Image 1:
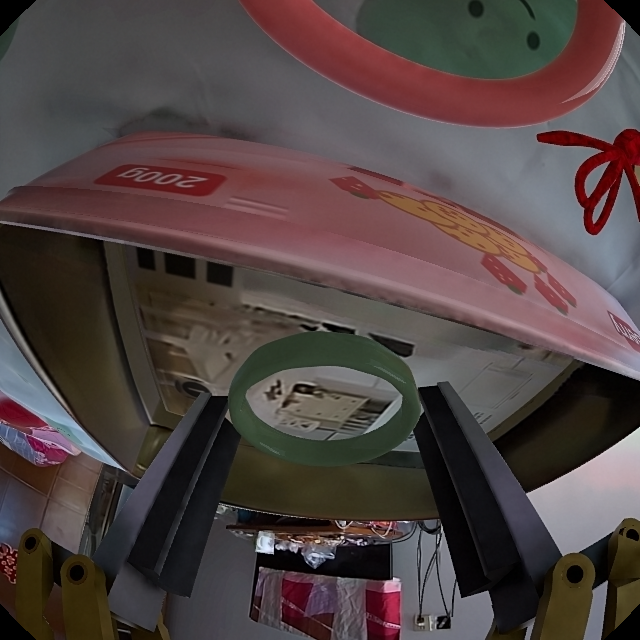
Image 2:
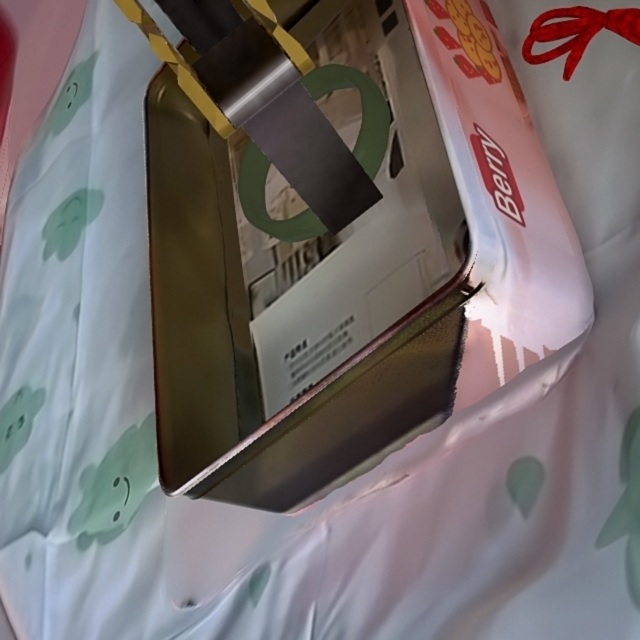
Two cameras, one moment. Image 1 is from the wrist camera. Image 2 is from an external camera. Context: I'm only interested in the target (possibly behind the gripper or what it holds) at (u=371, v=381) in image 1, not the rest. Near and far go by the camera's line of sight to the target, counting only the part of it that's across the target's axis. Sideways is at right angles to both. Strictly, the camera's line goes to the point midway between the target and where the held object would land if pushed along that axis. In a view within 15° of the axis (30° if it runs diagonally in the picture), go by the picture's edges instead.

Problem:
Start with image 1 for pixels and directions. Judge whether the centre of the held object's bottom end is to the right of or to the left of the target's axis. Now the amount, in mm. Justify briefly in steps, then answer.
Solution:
Leading end at (324, 399), target at (371, 381)
Gap along the axis ≈ 8.4 mm
Pushed straight on, it lands at (325, 381)
Its miss has a component of 46.3 px to the left
Scale that way ≈ 2.53 px/mm
Offset = 46.3 / 2.53 = 18.3 mm
Answer: left, 18.3 mm

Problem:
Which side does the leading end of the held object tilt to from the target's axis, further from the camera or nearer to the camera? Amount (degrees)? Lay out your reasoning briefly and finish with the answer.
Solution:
If it were straight, the held object would be seen about 59° from end-on
It's seen about 52° from end-on
Its tail end leans 59 - 52 = 7° nearer to the camera, so its leading end points further from the camera
Answer: further, 7°
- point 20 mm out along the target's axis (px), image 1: (374, 426)
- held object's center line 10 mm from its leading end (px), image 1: (323, 421)
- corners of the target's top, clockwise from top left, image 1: (115, 145), (618, 311), (454, 455), (165, 411)
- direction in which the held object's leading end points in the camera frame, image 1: [0.03, -0.59, 0.80]
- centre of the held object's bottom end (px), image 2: (322, 160)
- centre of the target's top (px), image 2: (355, 193)
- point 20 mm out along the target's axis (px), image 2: (314, 174)
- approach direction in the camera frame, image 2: [0.76, 0.28, 0.58]
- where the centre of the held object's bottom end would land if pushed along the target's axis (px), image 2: (338, 168)

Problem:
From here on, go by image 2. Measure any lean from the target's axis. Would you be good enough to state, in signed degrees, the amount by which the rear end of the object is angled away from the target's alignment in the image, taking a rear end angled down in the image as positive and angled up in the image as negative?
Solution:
-6°
